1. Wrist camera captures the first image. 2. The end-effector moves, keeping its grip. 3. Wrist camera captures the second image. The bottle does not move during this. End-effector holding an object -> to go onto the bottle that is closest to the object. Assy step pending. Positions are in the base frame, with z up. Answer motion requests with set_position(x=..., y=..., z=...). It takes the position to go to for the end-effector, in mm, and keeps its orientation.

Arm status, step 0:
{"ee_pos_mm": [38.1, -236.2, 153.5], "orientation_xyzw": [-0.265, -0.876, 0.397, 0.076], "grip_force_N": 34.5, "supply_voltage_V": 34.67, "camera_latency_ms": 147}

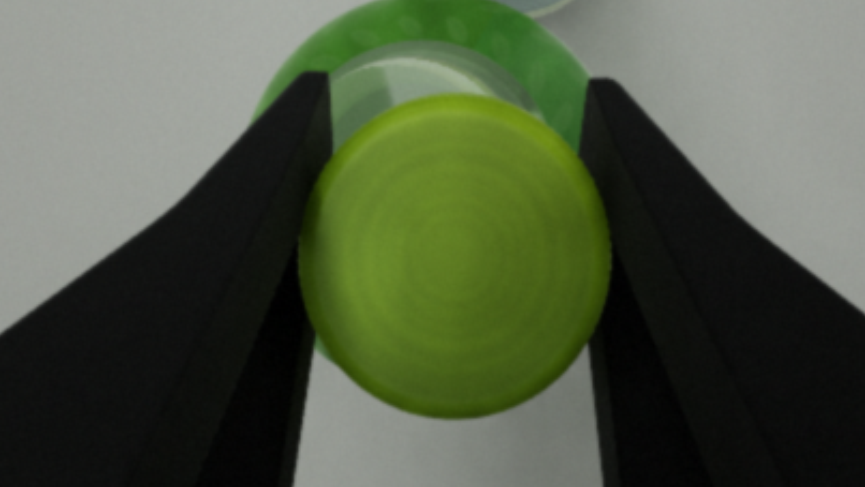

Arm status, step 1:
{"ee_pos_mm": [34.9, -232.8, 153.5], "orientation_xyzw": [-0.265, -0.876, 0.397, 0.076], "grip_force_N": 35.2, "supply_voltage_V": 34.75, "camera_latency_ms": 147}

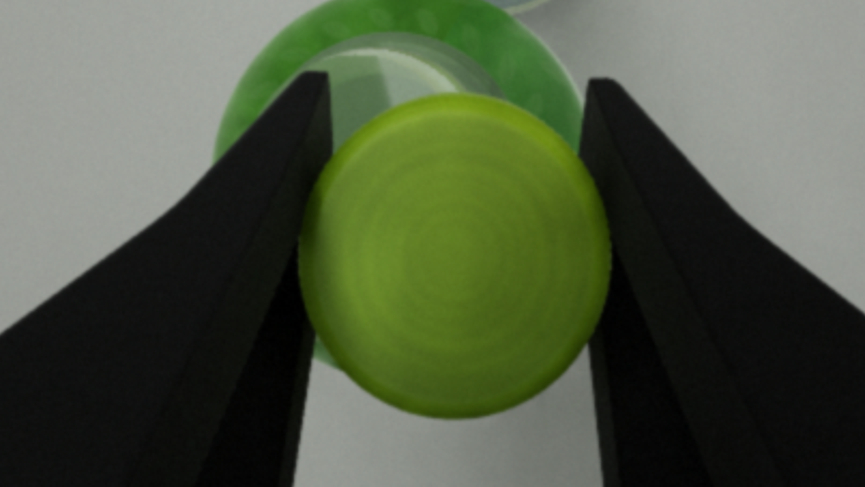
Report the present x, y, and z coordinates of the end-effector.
[34.9, -232.8, 153.5]
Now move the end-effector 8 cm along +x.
set_position(x=114.9, y=-232.8, z=153.5)
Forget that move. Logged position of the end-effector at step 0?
[38.1, -236.2, 153.5]
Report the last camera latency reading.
147 ms
